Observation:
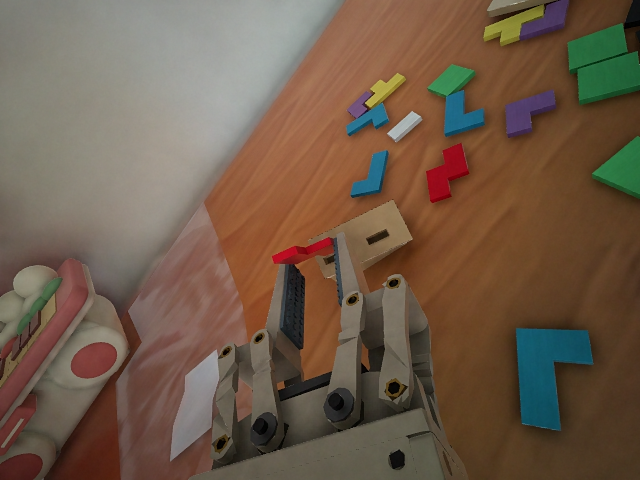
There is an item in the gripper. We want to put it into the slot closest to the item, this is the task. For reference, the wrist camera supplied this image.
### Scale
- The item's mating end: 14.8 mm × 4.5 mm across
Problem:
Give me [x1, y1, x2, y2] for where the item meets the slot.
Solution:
[290, 200, 390, 300]
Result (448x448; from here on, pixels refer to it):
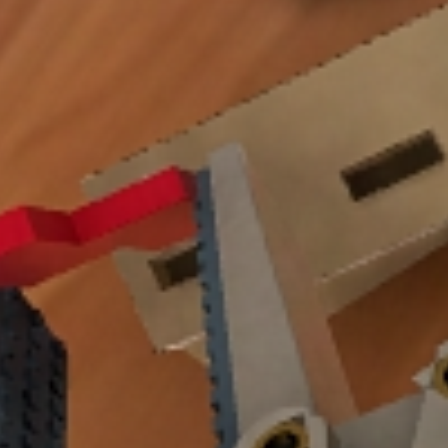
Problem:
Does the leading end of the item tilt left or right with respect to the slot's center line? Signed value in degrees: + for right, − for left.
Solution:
8
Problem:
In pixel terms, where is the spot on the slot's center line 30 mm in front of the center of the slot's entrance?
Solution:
(165, 253)
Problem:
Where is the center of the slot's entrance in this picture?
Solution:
(199, 255)
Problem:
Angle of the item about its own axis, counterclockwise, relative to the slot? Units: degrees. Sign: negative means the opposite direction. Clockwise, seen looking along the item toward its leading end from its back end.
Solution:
-3
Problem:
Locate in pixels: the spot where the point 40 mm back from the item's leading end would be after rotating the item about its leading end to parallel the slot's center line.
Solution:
(144, 206)
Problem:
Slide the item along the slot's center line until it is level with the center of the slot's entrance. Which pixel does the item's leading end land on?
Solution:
(215, 223)
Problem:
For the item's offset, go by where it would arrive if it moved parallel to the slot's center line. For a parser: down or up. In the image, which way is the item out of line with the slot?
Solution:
up
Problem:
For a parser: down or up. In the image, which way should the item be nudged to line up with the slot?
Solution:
down
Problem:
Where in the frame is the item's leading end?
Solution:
(196, 218)
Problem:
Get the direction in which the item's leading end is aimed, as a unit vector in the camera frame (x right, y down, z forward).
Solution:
[0.33, 0.08, 0.94]
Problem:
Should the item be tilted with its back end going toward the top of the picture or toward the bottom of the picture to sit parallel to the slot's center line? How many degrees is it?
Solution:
Down, 1°
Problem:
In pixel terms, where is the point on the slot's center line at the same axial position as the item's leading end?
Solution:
(178, 254)
